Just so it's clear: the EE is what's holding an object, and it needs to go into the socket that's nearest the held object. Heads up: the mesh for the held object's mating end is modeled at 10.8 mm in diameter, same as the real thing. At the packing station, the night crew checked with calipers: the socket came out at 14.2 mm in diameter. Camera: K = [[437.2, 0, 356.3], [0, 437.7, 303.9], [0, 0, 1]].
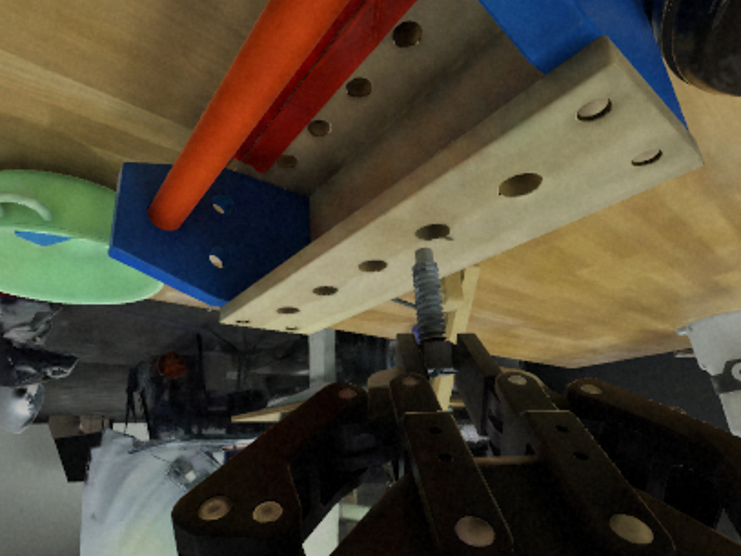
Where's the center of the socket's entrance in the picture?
[432, 232]
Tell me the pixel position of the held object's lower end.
[423, 250]
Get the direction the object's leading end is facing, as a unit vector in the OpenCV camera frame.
[-0.04, -0.94, 0.33]
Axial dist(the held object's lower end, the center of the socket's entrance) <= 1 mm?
no
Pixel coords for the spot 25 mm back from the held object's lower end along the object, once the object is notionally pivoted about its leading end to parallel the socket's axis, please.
[429, 307]
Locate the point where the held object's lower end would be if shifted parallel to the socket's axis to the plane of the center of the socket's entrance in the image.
[421, 236]
